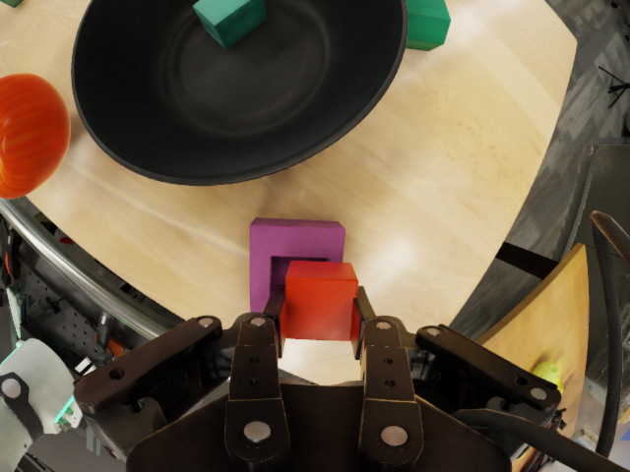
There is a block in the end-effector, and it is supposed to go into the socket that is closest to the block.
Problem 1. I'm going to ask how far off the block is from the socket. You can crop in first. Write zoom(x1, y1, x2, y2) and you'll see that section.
zoom(260, 180, 440, 360)
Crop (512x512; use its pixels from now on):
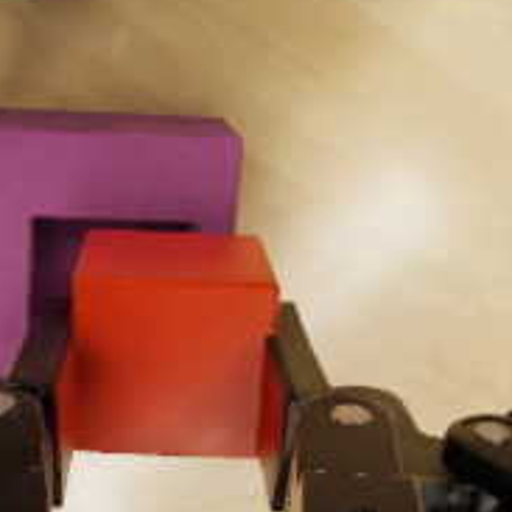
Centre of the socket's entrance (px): (111, 299)
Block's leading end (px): (170, 311)
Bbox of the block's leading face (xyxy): [84, 226, 261, 388]
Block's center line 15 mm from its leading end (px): (171, 344)
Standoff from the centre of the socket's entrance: 6.9 mm
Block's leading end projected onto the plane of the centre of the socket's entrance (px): (167, 298)
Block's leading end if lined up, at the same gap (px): (112, 312)
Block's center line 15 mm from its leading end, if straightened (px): (178, 344)
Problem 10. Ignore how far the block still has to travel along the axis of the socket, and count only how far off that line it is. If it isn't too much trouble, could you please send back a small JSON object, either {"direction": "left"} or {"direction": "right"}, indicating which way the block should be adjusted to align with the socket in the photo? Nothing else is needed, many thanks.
{"direction": "left"}
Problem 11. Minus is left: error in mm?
11.1 mm
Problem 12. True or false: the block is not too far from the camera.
False
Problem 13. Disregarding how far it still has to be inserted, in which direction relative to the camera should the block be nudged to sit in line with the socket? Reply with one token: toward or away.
toward
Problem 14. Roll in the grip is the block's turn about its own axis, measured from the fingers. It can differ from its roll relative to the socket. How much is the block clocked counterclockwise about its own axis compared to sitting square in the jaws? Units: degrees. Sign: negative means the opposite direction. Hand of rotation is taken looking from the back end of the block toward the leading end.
0
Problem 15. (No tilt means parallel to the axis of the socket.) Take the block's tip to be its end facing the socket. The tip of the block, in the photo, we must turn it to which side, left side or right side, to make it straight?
left
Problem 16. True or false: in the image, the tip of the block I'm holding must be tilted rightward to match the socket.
False
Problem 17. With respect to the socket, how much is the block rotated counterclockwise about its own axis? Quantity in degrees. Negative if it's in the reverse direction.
1
